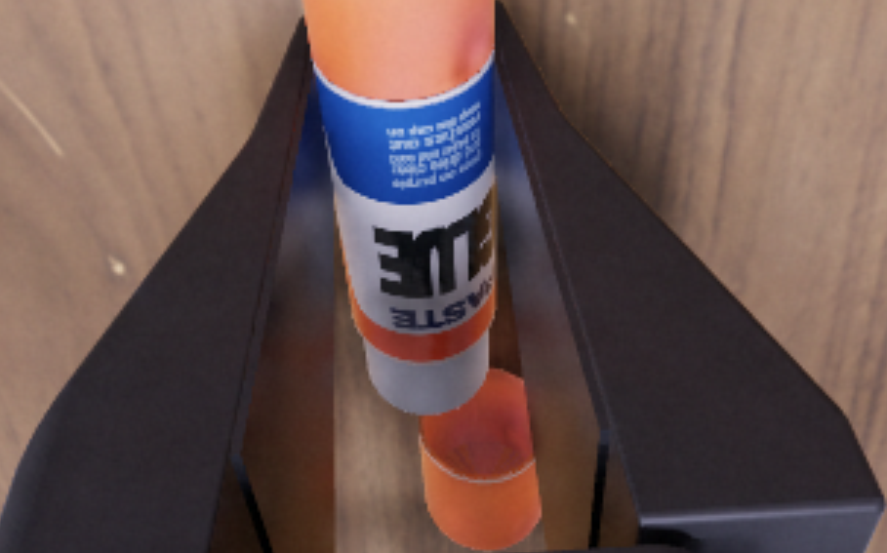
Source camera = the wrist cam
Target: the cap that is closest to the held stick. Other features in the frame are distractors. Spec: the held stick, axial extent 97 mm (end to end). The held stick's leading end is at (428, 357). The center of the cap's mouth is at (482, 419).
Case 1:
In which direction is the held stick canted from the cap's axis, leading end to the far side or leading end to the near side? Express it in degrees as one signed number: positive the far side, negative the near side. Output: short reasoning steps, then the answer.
Leading end at (428, 357)
50 mm back along its center line: (413, 181)
If it were straight, that would be at (413, 154)
The difference has a component of 24.9 px to the near side
At about 3.74 px/mm, that's 24.9 / 3.74 = 6.7 mm
Its rear end leans asin(6.7 / 50) = 8° that way, so its leading end points to the far side
=> 8
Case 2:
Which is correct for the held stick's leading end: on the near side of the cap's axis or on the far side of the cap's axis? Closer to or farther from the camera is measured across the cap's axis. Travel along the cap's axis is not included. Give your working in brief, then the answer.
Leading end at (428, 357), cap at (482, 419)
Gap along the axis ≈ 23.1 mm
Pushed straight in, it lands at (433, 433)
Its miss has a component of 12.1 px to the near side
Scale that way ≈ 4.21 px/mm
Offset = 12.1 / 4.21 = 2.9 mm
=> Near side
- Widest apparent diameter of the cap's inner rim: 119 px
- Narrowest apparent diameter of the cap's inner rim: 104 px
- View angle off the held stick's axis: 33 deg
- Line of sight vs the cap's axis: 37 deg
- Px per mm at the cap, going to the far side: 4.2
